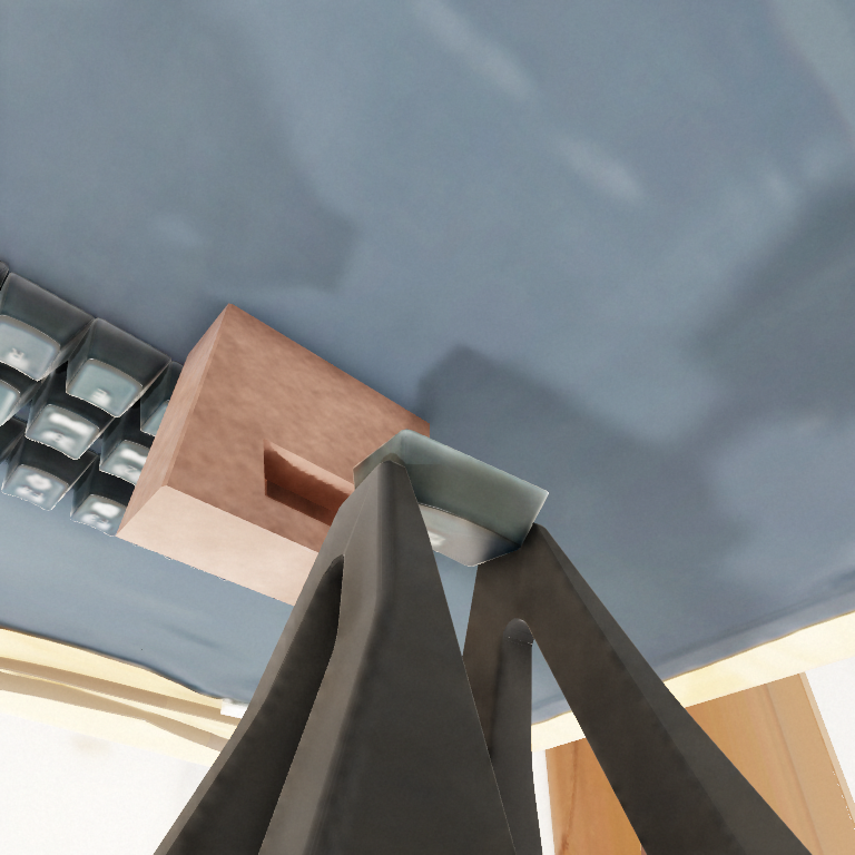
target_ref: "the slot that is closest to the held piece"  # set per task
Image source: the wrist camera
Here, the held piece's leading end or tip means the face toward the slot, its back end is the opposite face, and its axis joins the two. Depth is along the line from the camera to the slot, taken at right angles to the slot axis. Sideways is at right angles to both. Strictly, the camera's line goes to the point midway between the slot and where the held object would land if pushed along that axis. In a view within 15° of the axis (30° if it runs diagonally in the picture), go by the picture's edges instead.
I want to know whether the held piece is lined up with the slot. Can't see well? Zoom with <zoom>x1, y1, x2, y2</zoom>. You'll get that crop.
<zoom>180, 340, 640, 800</zoom>
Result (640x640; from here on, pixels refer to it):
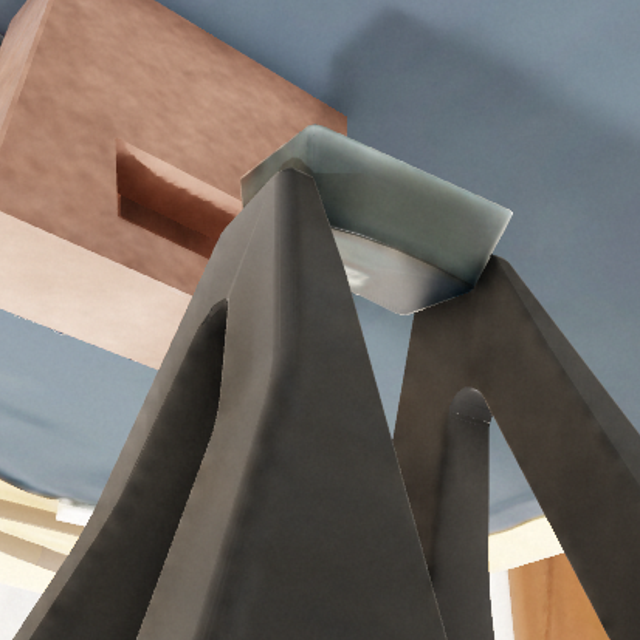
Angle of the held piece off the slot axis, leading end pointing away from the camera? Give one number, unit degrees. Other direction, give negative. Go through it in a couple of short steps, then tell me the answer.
Leading end at (329, 254)
10 mm back along its center line: (375, 226)
If it were straight, that would be at (385, 217)
The difference has a component of 11.6 px towards the camera
At about 5.15 px/mm, that's 11.6 / 5.15 = 2.3 mm
Its back end leans asin(2.3 / 10) = 13° that way, so its leading end points away from the camera
So: +13
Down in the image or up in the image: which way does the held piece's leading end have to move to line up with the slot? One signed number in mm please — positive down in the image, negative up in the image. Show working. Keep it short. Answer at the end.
Leading end at (329, 254), slot at (200, 216)
Gap along the axis ≈ 22.3 mm
Pushed straight in, it lands at (223, 326)
Its miss has a component of 101.8 px down in the image
Scale that way ≈ 7.2 px/mm
Offset = 101.8 / 7.2 = 14.1 mm
So: -14.1
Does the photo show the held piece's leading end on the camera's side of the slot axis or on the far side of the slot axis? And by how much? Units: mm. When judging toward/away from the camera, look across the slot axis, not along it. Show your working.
Leading end at (329, 254), slot at (200, 216)
Gap along the axis ≈ 22.3 mm
Pushed straight in, it lands at (223, 326)
Its miss has a component of 45.8 px towards the camera
Scale that way ≈ 5.27 px/mm
Offset = 45.8 / 5.27 = 8.7 mm
So: camera's side, 8.7 mm
